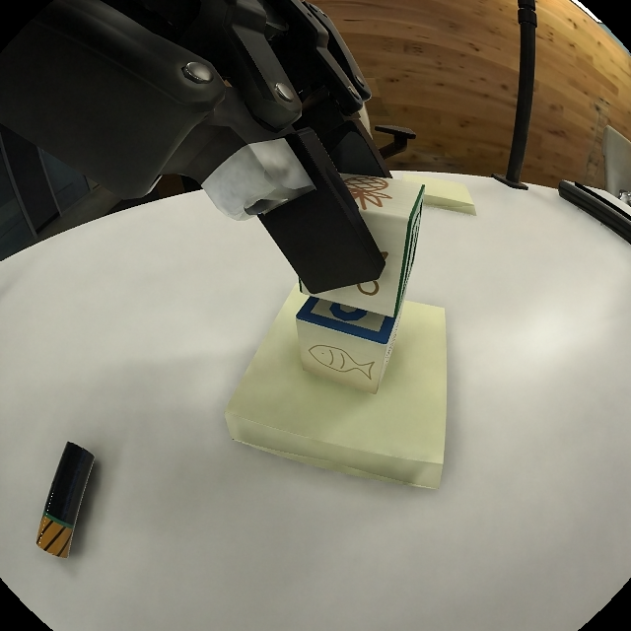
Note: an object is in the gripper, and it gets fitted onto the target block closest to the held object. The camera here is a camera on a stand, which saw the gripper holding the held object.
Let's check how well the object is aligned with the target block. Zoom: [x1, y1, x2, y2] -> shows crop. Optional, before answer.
[220, 160, 490, 430]
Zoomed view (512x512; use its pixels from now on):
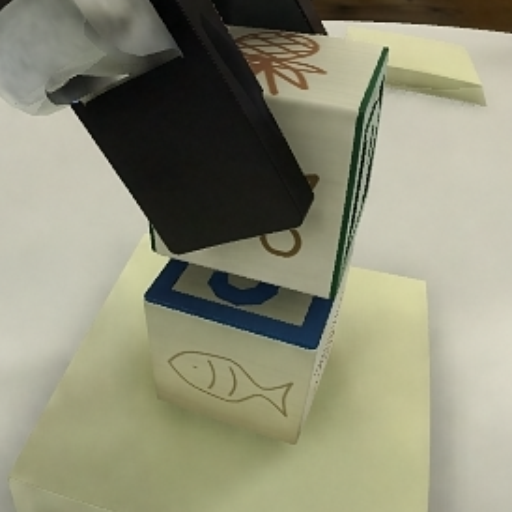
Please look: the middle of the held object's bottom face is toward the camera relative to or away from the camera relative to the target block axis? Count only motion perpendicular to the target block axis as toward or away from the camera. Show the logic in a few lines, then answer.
Leading end at [268, 223], target block at [257, 264]
Gap along the axis ≈ 6.4 mm
Pushed straight on, it lands at [266, 252]
Its miss has a component of 12.4 px away from the camera
Scale that way ≈ 3.62 px/mm
Offset = 12.4 / 3.62 = 3.4 mm
Answer: away
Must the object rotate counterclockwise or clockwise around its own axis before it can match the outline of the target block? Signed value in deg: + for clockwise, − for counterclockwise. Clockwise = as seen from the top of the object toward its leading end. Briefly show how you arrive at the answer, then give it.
Across its leading end, its midline runs from [189, 205] to [353, 243]
Matched to the target block, that would run from [189, 205] to [353, 243]
So it's rolled about 0°
Answer: 0
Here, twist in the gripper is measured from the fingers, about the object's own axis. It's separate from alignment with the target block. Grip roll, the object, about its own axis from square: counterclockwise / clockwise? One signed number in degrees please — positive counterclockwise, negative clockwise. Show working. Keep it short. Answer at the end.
Across its leading end, its midline runs from [189, 205] to [353, 243]
Square in the fingers, that would run from [189, 205] to [353, 243]
So it's rolled about 0°
Answer: 0
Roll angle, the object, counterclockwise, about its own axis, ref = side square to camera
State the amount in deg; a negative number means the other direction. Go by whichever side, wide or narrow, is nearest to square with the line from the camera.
-16
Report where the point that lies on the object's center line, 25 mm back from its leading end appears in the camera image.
[274, 84]
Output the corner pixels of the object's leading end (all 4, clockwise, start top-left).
[220, 166], [367, 198], [333, 302], [151, 254]
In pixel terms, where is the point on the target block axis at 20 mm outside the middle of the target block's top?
[262, 162]
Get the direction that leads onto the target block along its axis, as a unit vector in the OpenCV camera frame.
[0.05, 0.73, 0.68]
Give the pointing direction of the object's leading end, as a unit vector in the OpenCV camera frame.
[0.06, 0.72, 0.69]
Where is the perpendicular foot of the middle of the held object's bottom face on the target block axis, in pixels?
[258, 234]
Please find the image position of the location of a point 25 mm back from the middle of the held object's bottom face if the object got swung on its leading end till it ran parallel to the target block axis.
[275, 84]
